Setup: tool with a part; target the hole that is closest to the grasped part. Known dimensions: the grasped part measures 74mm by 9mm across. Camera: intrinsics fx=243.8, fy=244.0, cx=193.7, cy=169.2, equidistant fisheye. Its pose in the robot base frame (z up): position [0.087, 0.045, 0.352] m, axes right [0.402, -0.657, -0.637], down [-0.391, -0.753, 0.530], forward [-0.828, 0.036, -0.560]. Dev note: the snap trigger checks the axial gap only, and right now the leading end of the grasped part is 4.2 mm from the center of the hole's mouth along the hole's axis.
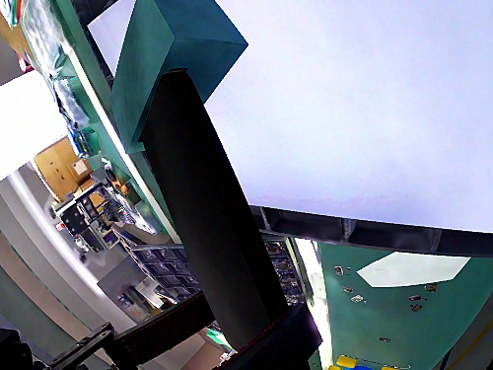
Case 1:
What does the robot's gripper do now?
Swing the part's tail end 5° toward the camera, pivoting on its leading end. Roll it 7° clockwise, as seen from its tail end. Move the part 13.3 mm away from the camera. Then guide it straight in.

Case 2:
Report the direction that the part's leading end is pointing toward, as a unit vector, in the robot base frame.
[0.07, 0.94, -0.33]

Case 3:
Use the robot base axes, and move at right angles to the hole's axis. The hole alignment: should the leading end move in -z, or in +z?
-z

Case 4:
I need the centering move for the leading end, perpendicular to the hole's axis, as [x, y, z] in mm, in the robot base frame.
[-11.8, -2.3, -5.7]

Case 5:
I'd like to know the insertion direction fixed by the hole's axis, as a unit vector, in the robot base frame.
[0.00, 0.93, -0.37]
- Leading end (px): (155, 106)
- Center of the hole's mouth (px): (157, 111)
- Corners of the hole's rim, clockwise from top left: (170, 68), (188, 68), (149, 140), (137, 143)
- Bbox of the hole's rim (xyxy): [137, 68, 188, 143]
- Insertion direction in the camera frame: [-0.37, -0.90, 0.24]
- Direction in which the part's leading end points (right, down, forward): [-0.38, -0.91, 0.16]
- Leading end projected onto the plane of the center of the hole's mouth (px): (153, 100)
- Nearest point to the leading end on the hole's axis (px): (159, 117)
